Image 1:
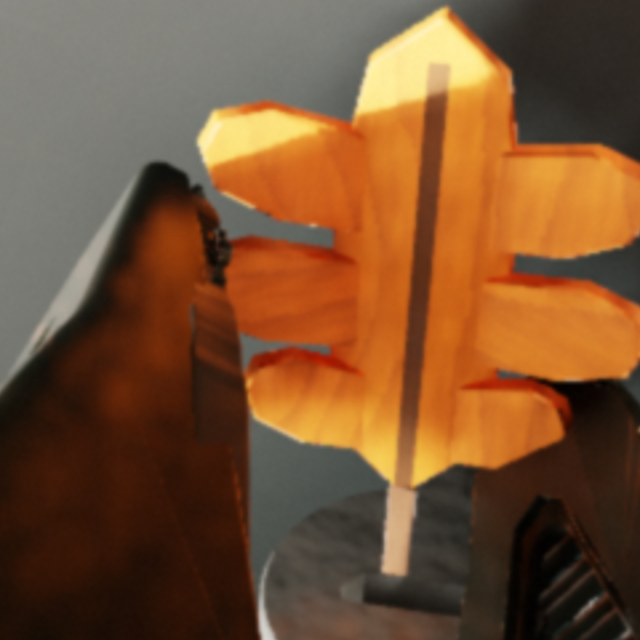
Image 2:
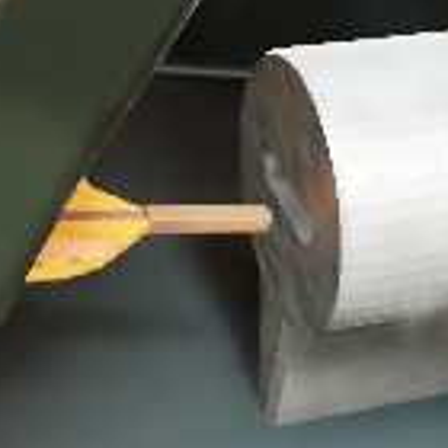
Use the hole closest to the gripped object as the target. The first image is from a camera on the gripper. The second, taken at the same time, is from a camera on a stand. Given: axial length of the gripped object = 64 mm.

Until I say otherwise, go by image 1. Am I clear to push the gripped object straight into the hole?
No. Swing the gripped object's tail end 9 deg to the far side, pivoting on its leading end. Move the gripped object 2.4 mm right. Then push it straight in.
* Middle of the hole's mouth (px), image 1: [419, 595]
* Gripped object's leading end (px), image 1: [396, 567]
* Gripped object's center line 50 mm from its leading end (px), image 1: [431, 168]
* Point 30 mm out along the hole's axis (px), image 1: [449, 344]
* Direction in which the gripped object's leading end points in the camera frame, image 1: [-0.06, 0.72, 0.69]
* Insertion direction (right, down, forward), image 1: [-0.08, 0.82, 0.57]
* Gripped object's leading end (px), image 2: [267, 217]
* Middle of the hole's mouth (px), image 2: [287, 197]
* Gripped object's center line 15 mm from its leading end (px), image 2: [123, 219]
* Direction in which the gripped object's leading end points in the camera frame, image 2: [0.88, -0.05, 0.48]
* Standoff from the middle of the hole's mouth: 2.9 mm
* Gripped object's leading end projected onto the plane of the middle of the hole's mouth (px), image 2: [295, 213]
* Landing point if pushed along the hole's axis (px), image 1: [393, 590]
